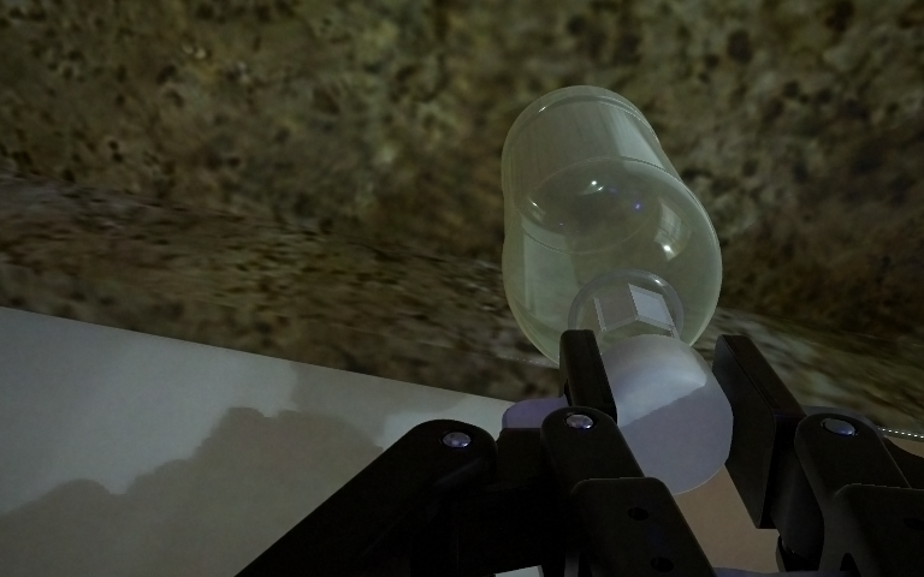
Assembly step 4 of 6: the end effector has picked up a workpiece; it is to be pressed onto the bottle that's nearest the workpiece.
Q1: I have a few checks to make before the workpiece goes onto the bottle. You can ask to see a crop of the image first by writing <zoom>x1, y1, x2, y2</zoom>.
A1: <zoom>540, 280, 770, 510</zoom>
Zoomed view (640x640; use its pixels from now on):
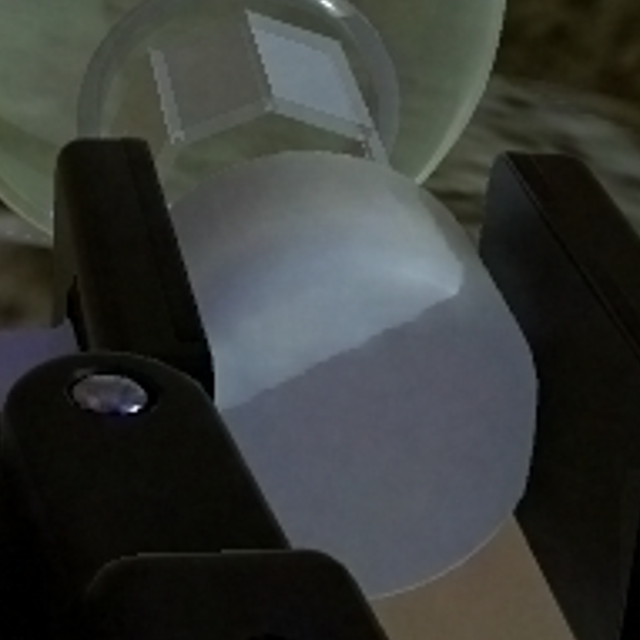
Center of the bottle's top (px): (267, 219)
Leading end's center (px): (300, 322)
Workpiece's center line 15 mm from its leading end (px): (336, 410)
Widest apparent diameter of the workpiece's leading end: 373 px
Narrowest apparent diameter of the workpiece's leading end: 334 px
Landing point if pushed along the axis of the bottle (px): (274, 235)
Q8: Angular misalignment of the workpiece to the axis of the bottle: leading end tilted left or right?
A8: Left
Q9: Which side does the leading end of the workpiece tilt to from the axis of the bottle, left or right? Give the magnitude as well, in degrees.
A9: Left, 2°
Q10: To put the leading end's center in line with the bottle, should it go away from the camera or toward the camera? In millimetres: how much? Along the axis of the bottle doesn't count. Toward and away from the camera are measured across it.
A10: Toward, 1.6 mm
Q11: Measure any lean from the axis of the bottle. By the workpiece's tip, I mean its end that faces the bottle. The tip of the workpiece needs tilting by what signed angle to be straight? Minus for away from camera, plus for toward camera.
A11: +9°
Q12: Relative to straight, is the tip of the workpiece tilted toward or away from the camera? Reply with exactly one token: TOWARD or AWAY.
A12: AWAY
